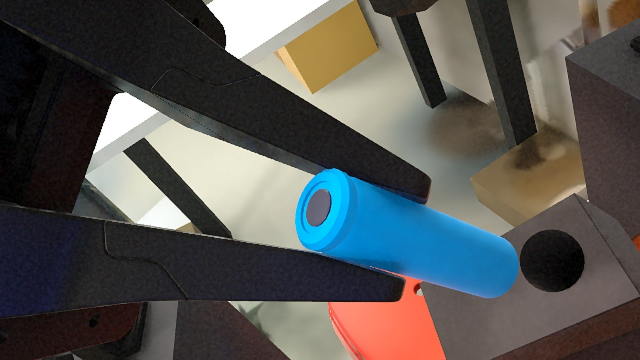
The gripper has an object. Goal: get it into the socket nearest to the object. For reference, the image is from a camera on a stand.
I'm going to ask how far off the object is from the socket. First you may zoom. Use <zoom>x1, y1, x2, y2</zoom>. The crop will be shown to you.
<zoom>290, 20, 630, 360</zoom>
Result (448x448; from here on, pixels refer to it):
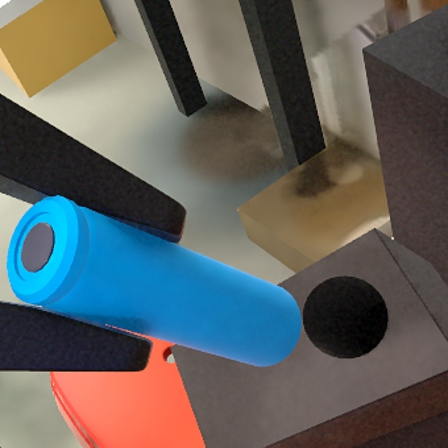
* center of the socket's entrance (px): (343, 316)
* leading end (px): (265, 325)
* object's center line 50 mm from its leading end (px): (35, 246)
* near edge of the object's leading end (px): (302, 339)
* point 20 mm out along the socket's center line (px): (292, 297)
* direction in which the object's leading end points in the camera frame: [0.78, 0.30, 0.54]
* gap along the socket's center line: 22.5 mm
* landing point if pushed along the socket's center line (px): (324, 343)
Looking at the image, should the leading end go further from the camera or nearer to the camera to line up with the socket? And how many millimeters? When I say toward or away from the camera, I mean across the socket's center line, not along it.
nearer, 1.8 mm
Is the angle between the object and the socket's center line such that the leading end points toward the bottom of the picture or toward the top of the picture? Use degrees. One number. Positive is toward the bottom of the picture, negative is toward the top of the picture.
1
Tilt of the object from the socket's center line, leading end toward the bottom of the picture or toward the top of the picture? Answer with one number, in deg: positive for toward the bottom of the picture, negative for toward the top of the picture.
1
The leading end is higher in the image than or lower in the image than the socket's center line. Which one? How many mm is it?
lower, 6.1 mm
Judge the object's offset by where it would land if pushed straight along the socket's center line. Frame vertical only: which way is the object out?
Toward the bottom
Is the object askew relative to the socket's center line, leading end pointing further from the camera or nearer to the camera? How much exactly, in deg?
nearer, 5 deg
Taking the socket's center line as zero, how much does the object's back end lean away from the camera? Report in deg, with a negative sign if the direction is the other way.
5
